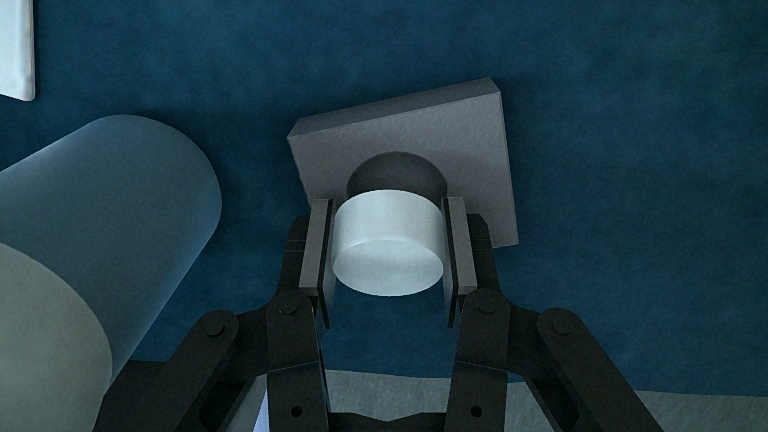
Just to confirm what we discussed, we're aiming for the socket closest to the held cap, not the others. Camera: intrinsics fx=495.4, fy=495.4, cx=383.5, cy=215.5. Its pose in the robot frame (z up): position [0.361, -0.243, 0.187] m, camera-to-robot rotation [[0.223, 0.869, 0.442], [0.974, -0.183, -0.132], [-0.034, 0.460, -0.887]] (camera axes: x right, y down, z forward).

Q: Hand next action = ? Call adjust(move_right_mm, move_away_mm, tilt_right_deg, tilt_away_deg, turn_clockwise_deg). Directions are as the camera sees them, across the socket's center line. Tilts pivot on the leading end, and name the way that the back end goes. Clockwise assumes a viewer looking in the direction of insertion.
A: adjust(2.4, 0.6, -1, -26, 0)
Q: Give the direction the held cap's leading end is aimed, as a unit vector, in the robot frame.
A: [-0.43, 0.09, -0.90]
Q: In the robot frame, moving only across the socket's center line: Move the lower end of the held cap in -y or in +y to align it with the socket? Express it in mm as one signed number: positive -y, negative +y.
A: -2.2
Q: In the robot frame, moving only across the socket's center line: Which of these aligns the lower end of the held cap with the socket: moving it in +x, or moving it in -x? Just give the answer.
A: +x
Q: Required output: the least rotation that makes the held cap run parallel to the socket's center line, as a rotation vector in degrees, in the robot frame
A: [-5, -25, 0]
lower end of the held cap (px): [389, 224]
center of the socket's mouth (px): [396, 201]
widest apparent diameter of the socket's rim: 105 px
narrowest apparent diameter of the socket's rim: 95 px
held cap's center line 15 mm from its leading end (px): [388, 263]
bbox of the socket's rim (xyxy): [344, 151, 449, 246]
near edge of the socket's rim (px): [399, 151]
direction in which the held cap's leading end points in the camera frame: [0.02, -0.80, 0.60]
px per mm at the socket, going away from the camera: 2.5
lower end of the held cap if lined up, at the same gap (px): [396, 226]
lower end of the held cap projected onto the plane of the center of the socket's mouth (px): [390, 199]
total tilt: 26 degrees
